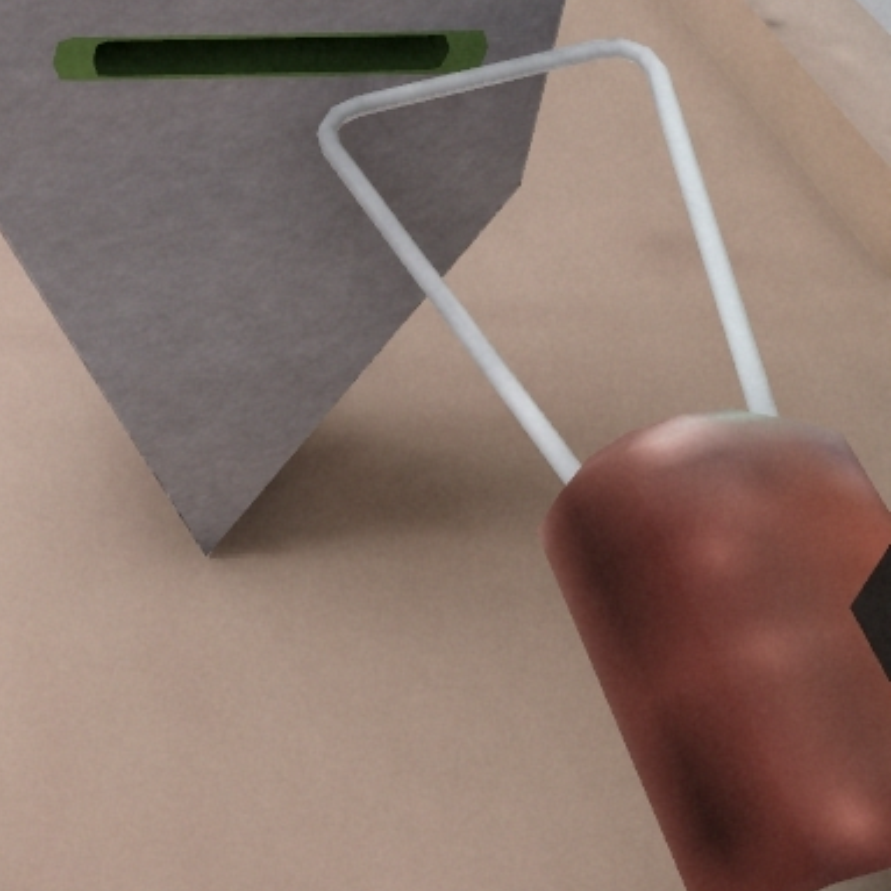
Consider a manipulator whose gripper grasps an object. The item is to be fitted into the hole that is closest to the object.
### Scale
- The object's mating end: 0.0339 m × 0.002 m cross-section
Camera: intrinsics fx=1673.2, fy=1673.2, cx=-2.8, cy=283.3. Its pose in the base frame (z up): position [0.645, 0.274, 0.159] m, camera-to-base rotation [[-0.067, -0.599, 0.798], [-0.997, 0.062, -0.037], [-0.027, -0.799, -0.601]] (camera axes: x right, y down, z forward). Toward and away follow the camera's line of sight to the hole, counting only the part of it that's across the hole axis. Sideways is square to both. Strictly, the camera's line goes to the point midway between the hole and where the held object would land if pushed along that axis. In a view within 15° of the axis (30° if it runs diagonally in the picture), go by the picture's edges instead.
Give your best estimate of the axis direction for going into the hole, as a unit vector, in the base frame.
[1.00, 0.00, 0.00]

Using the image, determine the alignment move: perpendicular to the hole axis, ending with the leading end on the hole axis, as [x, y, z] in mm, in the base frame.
[0.0, 20.1, 1.7]

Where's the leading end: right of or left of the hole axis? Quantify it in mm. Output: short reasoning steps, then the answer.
Leading end at x=474, y=70, hole at x=271, y=55
Gap along the axis ≈ 2.2 mm
Pushed straight in, it lands at x=468, y=59
Its miss has a component of 174.2 px right
Scale that way ≈ 10.33 px/mm
Offset = 174.2 / 10.33 = 16.9 mm
Answer: Right, 16.9 mm

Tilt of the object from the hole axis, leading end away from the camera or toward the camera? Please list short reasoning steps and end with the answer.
If it were straight, the object would be seen about 35° from end-on
It's seen about 45° from end-on
Its tail end leans 45 - 35 = 10° away from the camera, so its leading end points toward the camera
Answer: Toward

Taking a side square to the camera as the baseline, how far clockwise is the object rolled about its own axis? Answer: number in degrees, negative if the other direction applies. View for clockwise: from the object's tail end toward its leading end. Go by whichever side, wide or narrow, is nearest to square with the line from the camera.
+20

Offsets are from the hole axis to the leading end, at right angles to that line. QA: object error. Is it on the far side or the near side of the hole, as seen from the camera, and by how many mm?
Far side, 11.0 mm

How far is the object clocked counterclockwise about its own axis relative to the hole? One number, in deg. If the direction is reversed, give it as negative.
+13

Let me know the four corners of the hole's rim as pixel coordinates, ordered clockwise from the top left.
x=93, y=41, x=452, y=34, x=445, y=70, x=91, y=76

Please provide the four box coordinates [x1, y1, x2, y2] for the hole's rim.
[91, 34, 452, 76]

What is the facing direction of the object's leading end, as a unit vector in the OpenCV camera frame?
[-0.12, -0.72, 0.68]

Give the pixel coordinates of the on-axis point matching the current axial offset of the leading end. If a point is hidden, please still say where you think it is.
x=276, y=66

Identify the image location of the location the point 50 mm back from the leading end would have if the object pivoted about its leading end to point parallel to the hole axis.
x=669, y=398
